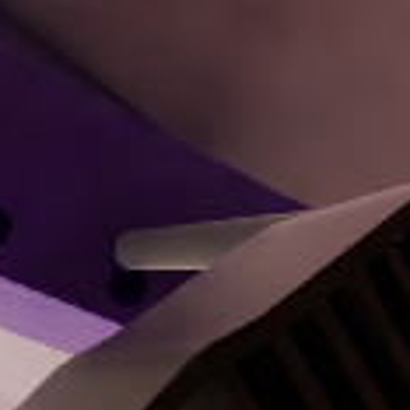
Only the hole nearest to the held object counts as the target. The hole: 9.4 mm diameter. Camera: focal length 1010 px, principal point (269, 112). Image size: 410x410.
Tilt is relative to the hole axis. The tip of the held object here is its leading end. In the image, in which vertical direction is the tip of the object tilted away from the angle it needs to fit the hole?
Up
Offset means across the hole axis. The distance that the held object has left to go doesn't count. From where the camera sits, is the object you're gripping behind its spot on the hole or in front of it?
In front
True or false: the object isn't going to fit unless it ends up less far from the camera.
False
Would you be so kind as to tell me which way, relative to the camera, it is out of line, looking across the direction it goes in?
Toward the camera
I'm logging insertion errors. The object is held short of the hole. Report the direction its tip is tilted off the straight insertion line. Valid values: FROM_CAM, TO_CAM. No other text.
FROM_CAM
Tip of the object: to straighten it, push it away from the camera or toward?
Toward
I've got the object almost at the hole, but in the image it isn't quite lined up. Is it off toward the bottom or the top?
top
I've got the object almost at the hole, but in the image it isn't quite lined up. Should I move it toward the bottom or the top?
bottom
